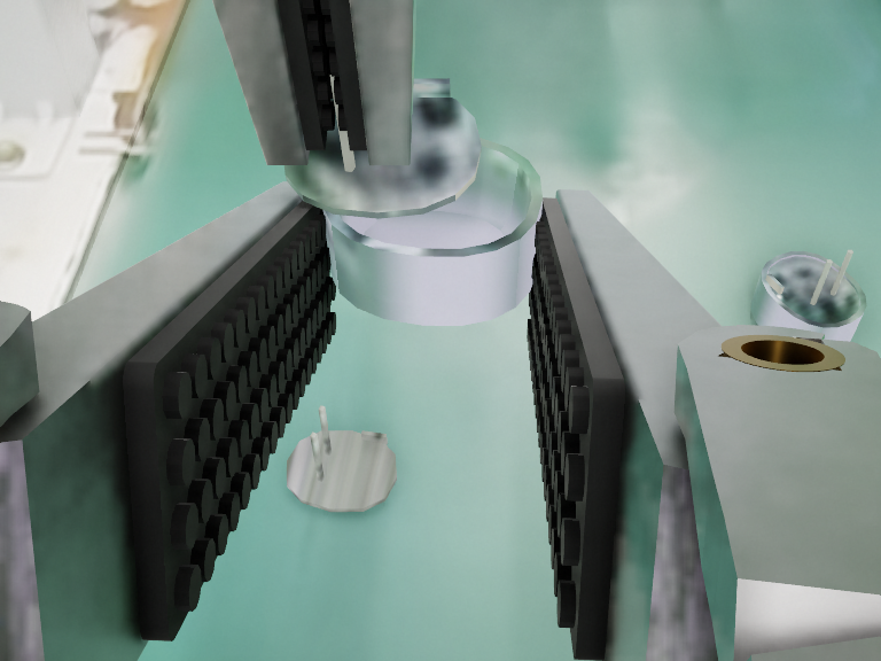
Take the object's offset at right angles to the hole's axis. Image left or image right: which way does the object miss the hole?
Image left
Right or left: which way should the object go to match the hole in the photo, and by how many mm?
Right, 5.9 mm
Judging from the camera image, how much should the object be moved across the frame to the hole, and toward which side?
5.9 mm toward the right
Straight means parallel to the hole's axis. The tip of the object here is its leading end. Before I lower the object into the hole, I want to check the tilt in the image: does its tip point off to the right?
Yes
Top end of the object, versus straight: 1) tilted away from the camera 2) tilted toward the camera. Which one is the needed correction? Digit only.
1
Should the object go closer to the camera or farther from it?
Closer
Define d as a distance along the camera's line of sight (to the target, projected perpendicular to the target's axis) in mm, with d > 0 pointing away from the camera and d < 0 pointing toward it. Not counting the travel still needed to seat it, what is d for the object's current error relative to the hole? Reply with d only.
2.8
